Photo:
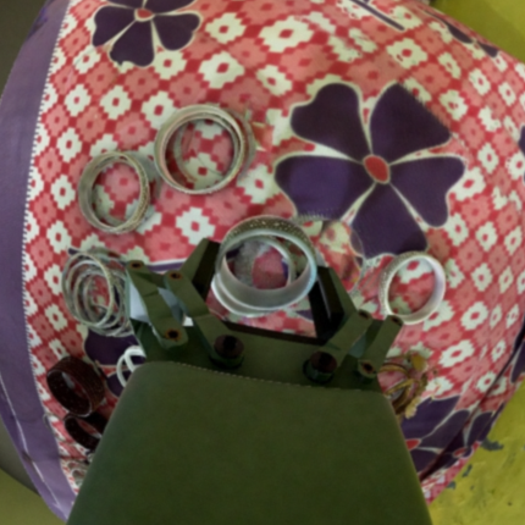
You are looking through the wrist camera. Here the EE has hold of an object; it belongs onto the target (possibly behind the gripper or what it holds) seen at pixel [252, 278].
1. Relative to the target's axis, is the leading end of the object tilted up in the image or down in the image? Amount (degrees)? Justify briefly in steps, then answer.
Leading end at (266, 257)
10 mm back along its center line: (266, 266)
If it were straight, that would be at (266, 260)
The difference has a component of 5.9 px down in the image
At about 1.51 px/mm, that's 5.9 / 1.51 = 3.9 mm
Its back end leans asin(3.9 / 10) = 23° that way, so its leading end points up in the image
Answer: up, 23°

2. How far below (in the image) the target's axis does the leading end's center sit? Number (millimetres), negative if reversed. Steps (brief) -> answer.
Leading end at (266, 257), target at (252, 278)
Gap along the axis ≈ 14.2 mm
Pushed straight on, it lands at (266, 253)
Its miss has a component of 24.6 px up in the image
Scale that way ≈ 1.32 px/mm
Offset = 24.6 / 1.32 = 18.6 mm
Answer: -18.6

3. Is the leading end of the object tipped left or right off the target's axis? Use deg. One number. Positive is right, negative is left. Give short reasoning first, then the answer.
Leading end at (266, 257)
10 mm back along its center line: (266, 266)
If it were straight, that would be at (266, 260)
The difference has a component of 0.5 px left
At about 1.55 px/mm, that's 0.5 / 1.55 = 0.3 mm
Its back end leans asin(0.3 / 10) = 2° that way, so its leading end points right
Answer: 2
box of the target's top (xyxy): [209, 235, 295, 317]
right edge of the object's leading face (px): (314, 258)
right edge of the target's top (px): (295, 278)
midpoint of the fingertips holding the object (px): (266, 262)
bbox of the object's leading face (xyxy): [219, 214, 313, 293]
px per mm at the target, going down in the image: 1.3
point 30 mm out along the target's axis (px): (249, 290)
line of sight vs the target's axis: 16°
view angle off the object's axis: 34°
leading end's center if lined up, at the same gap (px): (251, 283)
